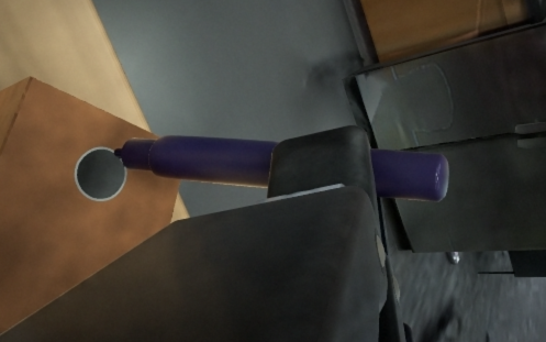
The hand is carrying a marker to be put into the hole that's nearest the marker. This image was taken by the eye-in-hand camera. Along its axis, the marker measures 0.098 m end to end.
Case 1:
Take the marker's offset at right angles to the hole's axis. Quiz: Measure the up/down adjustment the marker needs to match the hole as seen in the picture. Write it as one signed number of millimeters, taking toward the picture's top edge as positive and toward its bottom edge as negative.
-5 mm
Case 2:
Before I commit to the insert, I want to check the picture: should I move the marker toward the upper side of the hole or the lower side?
Move it toward the lower side in the picture.
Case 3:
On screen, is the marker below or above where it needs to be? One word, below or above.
above
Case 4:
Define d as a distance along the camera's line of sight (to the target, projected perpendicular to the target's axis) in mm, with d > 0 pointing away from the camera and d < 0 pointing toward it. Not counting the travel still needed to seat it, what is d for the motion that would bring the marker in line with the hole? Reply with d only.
-4
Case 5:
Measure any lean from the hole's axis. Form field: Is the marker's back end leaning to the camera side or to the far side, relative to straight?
The back end leans 7° to the far side.
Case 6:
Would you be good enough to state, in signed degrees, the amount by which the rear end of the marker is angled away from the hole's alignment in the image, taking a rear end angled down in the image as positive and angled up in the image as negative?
+14°
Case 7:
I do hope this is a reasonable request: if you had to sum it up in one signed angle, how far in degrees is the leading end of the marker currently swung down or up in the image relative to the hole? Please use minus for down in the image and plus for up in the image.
+14°
